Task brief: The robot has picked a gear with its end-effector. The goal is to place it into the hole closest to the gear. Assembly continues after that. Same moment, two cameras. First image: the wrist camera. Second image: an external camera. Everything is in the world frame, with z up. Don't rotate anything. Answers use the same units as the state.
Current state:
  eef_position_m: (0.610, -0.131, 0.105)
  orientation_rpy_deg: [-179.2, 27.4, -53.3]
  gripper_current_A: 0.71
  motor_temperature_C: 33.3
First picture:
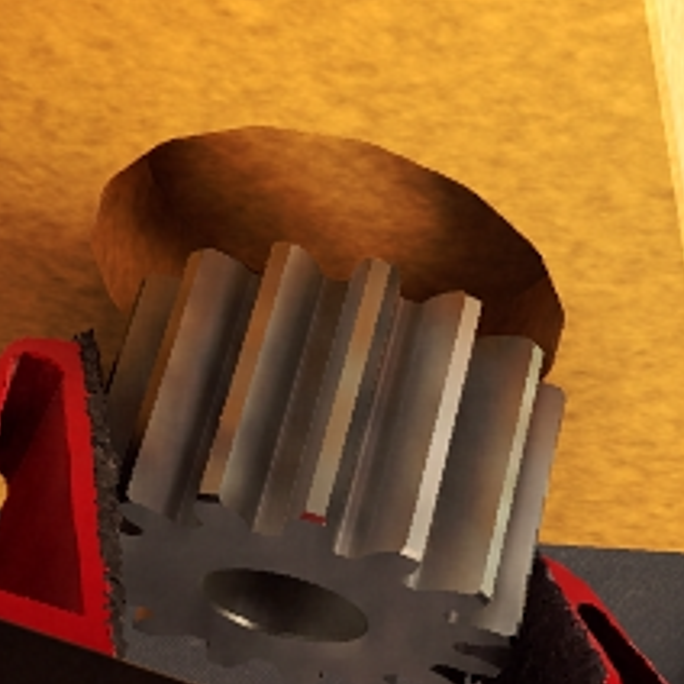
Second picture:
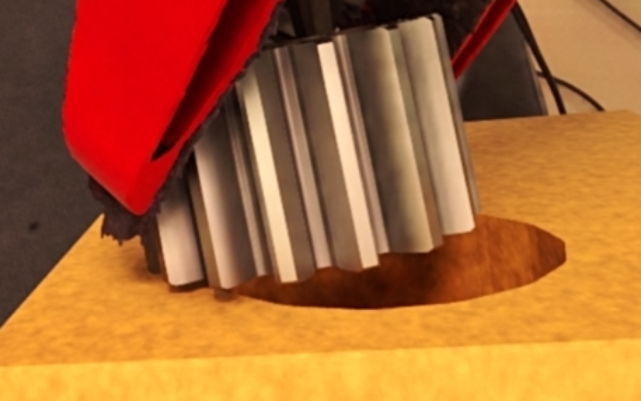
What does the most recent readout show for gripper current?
0.71 A
